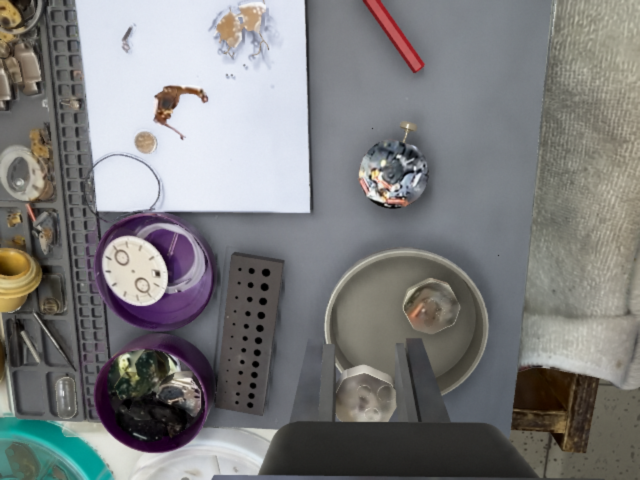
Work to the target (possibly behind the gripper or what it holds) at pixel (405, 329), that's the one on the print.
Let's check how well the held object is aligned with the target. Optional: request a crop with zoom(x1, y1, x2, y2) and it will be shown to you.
zoom(200, 100, 580, 480)
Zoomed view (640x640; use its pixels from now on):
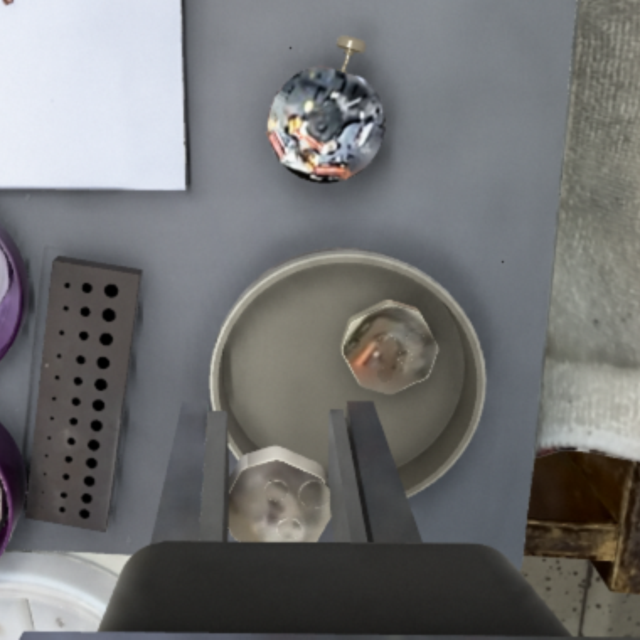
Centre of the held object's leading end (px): [276, 494]
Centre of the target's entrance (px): [346, 386]
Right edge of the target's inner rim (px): [477, 369]
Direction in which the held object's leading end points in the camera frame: [0.05, -0.28, 0.96]
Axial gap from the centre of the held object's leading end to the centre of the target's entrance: 74.7 mm
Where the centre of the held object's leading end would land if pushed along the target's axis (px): [272, 342]
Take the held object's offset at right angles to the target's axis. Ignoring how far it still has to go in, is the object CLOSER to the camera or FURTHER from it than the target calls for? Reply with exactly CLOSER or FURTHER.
CLOSER
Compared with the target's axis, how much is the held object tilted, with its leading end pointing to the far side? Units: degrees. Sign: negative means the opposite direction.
-4
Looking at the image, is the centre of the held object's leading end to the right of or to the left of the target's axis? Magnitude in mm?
Left, 16.5 mm
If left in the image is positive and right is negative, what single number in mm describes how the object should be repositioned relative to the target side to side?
-16.5 mm
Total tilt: 4 deg
